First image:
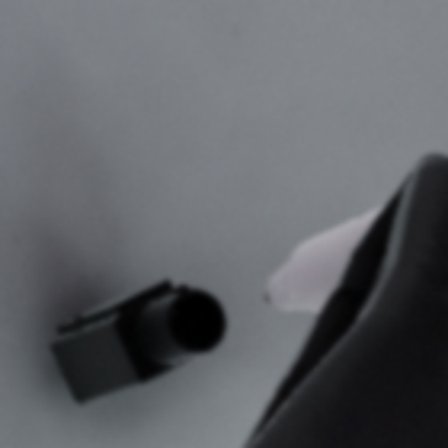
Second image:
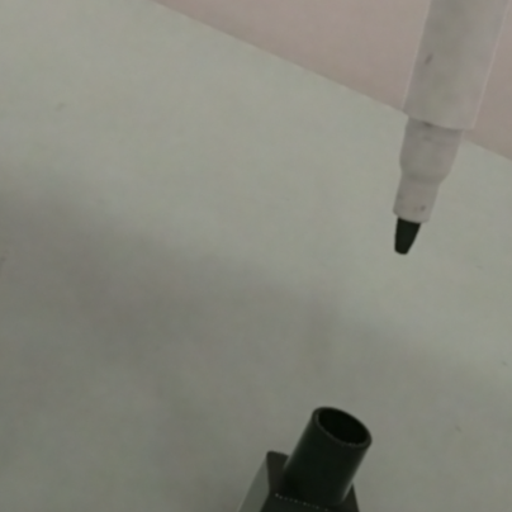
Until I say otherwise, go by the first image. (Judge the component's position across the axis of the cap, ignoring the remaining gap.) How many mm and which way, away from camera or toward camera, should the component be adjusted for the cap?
3.6 mm away from the camera.
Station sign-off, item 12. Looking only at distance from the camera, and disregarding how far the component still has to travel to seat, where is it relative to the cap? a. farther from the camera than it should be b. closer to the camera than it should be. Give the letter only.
b
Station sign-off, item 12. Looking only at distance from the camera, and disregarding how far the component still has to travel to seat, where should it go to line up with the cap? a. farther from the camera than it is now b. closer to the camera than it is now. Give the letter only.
a
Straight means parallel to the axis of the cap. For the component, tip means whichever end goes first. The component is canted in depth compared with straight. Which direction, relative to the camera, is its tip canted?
Away from the camera
